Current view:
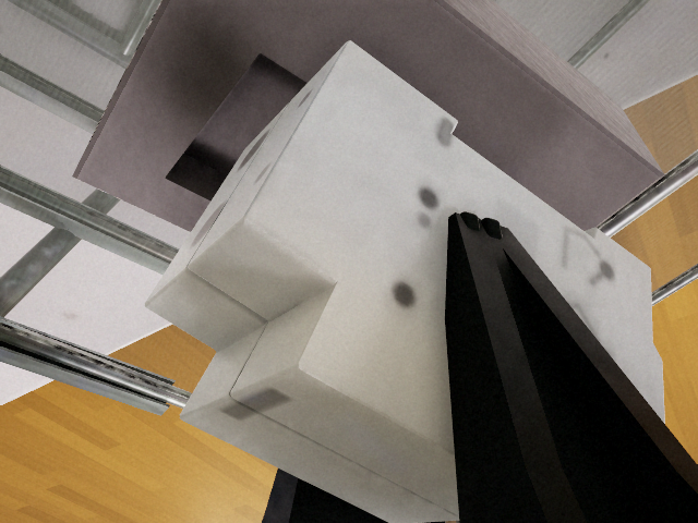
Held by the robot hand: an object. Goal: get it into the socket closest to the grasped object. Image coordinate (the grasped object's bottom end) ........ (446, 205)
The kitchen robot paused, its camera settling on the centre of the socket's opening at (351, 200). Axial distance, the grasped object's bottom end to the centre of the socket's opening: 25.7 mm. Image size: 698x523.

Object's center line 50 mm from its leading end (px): (386, 475)
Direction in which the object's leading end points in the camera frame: [0.25, -0.78, 0.57]

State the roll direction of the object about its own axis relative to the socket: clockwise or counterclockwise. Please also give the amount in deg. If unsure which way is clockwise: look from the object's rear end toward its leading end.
Counterclockwise, 1.8 degrees

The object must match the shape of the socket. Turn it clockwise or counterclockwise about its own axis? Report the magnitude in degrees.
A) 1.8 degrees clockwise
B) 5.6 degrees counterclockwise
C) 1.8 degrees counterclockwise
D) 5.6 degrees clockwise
A

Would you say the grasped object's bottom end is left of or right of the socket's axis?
Right

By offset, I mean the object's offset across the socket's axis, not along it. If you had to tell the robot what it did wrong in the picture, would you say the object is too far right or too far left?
I'd say it's too far right.

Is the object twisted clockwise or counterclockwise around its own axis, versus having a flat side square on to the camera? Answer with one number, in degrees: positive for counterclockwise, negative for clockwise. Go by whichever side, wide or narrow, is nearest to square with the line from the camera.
-32.0
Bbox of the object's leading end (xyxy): [247, 31, 650, 320]

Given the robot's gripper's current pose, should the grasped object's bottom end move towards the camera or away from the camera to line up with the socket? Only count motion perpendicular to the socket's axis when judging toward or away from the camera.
Away

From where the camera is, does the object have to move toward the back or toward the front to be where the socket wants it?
back

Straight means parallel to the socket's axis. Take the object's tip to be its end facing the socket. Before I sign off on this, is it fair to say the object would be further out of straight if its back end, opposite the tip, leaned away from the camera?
Yes

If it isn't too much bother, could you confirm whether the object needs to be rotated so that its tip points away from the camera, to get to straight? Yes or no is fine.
Yes

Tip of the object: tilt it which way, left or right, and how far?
16.8° to the left
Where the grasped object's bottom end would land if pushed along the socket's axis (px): (430, 128)
